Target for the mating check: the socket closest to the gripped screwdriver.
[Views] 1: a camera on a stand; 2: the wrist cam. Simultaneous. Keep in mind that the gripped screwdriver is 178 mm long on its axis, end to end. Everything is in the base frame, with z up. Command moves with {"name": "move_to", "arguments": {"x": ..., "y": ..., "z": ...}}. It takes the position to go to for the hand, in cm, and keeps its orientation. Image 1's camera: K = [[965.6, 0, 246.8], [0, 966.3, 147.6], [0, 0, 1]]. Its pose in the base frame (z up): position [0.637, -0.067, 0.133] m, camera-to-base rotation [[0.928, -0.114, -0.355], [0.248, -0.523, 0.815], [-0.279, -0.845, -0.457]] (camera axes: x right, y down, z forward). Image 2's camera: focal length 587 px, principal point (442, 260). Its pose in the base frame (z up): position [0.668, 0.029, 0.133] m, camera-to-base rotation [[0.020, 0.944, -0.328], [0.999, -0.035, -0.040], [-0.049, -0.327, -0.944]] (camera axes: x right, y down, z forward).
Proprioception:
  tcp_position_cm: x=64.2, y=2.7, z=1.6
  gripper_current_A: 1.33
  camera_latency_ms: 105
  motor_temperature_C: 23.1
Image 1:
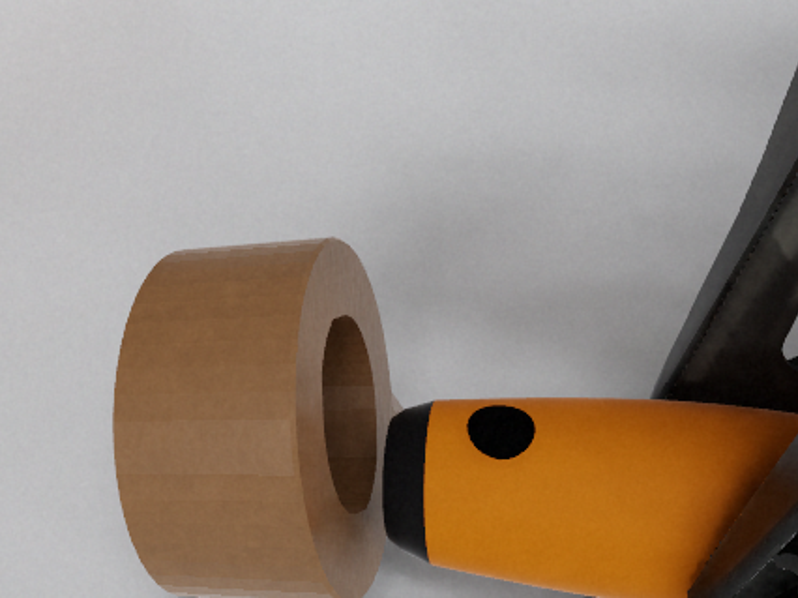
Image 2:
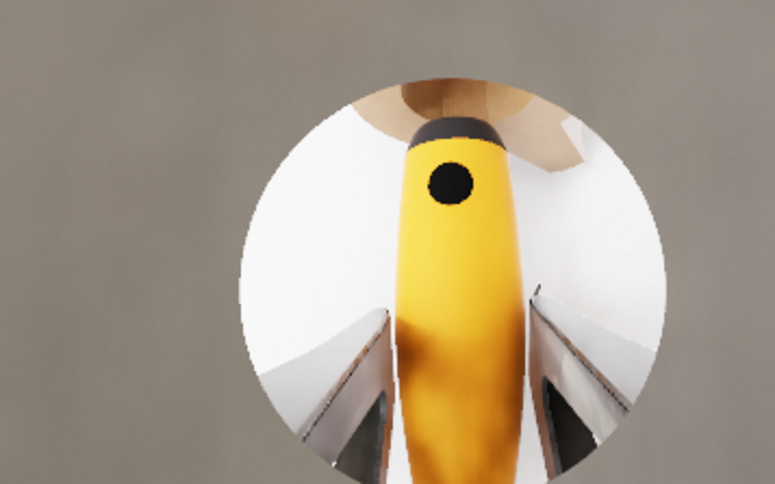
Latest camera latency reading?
105 ms

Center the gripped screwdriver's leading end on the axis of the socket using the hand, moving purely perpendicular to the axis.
{"name": "move_to", "arguments": {"x": 64.2, "y": 3.0, "z": 2.6}}

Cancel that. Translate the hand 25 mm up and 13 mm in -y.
{"name": "move_to", "arguments": {"x": 64.2, "y": 1.4, "z": 4.1}}
